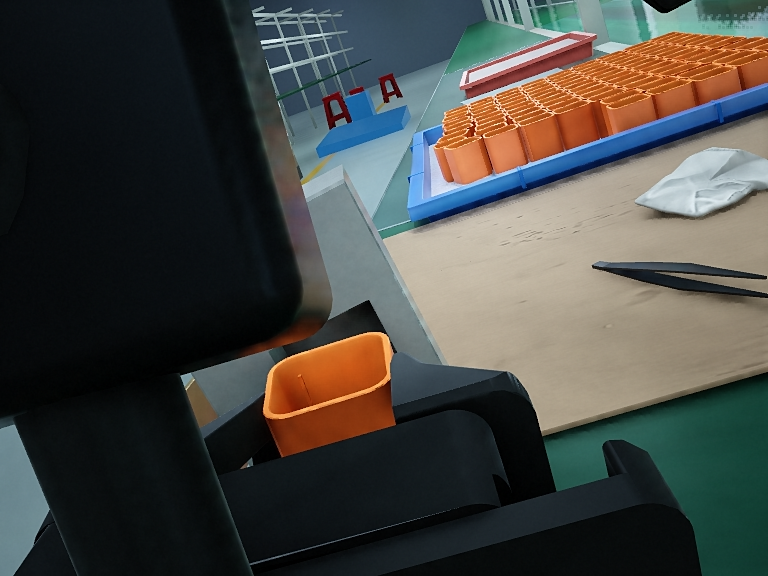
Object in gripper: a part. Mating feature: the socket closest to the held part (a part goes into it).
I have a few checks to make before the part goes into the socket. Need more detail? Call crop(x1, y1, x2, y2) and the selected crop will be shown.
crop(180, 150, 520, 490)
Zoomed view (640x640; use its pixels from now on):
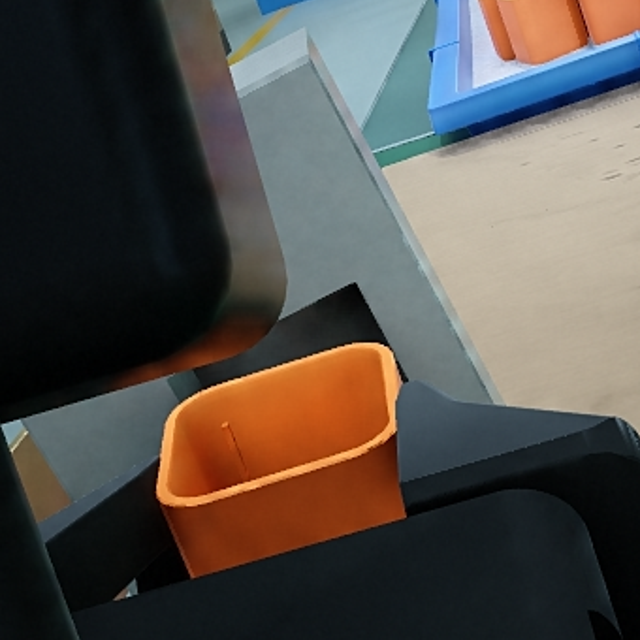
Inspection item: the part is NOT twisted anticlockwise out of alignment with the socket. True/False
True
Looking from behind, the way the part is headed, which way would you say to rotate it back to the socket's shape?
Counterclockwise.
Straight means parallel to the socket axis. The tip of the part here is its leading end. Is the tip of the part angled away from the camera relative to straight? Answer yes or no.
no
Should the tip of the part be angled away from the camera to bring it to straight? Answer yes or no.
yes
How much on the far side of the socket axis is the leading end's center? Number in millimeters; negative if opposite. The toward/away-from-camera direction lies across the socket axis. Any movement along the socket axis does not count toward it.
-2
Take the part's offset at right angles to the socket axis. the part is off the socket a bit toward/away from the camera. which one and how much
toward, 2 mm
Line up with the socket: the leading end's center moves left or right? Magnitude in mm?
0 mm
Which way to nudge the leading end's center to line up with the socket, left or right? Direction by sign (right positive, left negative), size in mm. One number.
0
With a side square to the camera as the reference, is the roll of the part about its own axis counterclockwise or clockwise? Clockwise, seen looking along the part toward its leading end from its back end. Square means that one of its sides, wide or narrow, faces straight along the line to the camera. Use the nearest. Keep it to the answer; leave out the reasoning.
Counterclockwise
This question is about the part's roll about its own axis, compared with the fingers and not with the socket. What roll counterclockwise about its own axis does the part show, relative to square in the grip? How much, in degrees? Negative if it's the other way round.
1
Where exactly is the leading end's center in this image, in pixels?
[317, 471]
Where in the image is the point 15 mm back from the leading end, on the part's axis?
[319, 525]
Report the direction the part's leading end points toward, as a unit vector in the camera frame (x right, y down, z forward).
[-0.06, -0.34, 0.94]
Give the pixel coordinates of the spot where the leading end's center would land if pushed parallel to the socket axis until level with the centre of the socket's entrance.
[314, 414]
